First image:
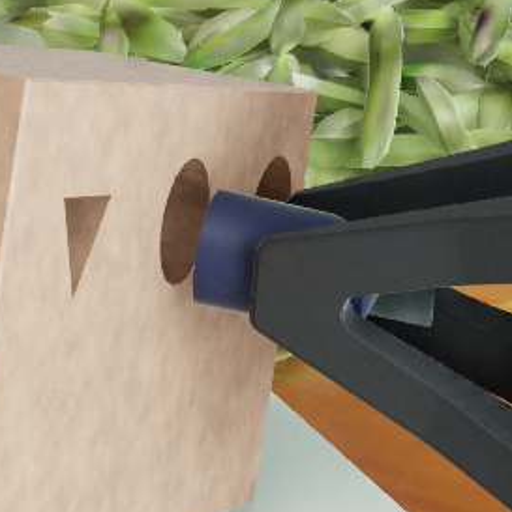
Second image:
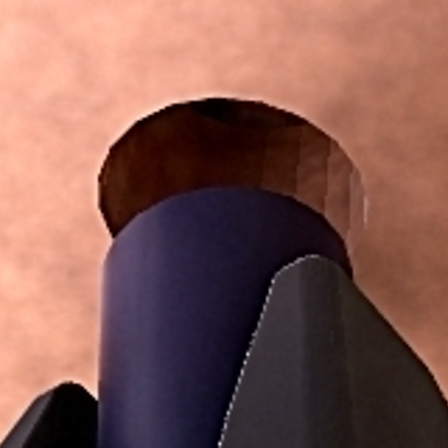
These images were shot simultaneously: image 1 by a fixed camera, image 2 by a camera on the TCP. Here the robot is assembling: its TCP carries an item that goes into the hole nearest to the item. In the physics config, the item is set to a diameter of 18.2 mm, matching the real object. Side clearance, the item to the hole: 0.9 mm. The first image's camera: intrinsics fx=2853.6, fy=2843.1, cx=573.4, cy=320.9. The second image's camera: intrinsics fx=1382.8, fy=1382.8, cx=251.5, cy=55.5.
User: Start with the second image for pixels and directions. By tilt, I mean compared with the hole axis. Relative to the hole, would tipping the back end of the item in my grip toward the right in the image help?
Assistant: No
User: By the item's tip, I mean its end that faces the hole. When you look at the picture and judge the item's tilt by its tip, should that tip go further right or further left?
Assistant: The tip should go further right.
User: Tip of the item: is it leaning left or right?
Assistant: Left.
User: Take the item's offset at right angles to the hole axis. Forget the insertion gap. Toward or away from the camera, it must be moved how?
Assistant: Toward the camera
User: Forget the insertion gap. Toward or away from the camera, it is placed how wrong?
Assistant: Too far away from the camera
